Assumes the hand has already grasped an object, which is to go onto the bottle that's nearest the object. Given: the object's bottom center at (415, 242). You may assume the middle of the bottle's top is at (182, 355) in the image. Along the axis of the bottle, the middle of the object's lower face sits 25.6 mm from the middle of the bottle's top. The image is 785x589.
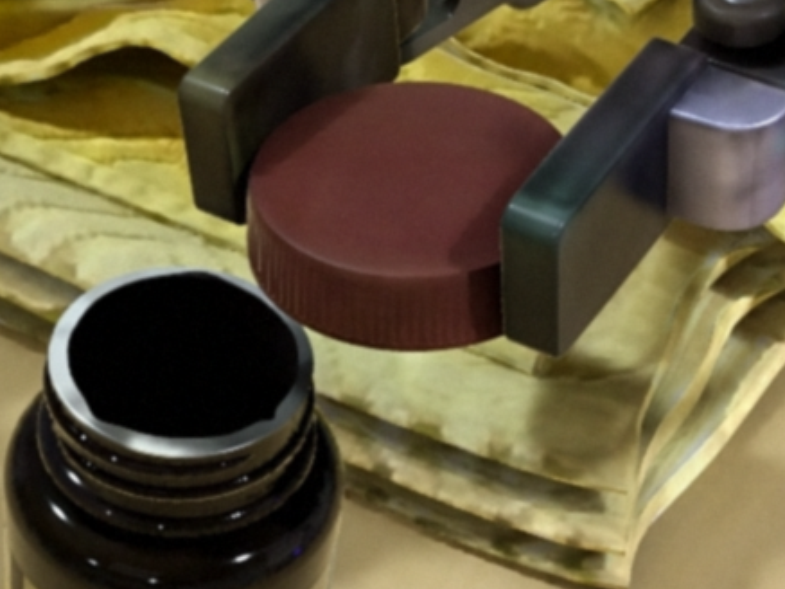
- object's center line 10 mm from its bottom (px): (414, 177)
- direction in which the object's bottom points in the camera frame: [0.02, 0.77, 0.63]
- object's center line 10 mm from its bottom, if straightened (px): (424, 181)
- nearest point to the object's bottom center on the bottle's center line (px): (190, 210)

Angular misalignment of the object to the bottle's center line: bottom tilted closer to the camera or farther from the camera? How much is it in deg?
closer, 3.8 deg

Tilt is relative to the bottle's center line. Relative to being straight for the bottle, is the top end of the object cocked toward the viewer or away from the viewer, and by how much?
Away from the viewer, 3.8°

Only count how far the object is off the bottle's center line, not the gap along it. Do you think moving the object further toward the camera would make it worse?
Yes

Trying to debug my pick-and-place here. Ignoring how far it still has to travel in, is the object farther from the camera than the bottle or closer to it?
Closer

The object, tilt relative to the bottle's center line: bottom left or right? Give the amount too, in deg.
right, 7.3 deg

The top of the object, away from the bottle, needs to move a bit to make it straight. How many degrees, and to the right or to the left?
7.3° to the right

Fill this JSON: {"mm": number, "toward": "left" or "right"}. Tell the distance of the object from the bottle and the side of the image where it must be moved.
{"mm": 28.1, "toward": "left"}

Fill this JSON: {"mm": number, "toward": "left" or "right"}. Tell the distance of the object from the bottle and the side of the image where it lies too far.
{"mm": 28.1, "toward": "right"}
